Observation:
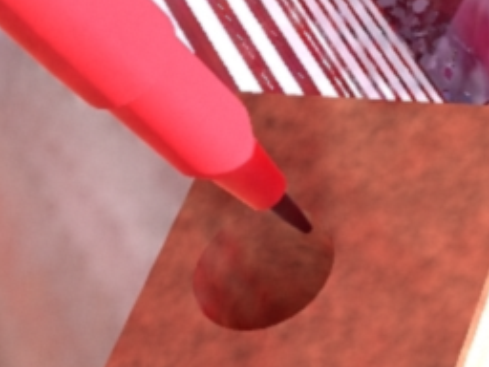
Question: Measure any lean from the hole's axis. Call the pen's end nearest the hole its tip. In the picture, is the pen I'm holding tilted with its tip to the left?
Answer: No
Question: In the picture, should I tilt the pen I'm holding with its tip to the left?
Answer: Yes
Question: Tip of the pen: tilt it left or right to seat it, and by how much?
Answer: Left by 12.1°
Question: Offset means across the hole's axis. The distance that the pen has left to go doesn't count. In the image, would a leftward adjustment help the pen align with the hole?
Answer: Yes
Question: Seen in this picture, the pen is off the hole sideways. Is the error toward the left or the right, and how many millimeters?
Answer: Toward the right, 6 mm
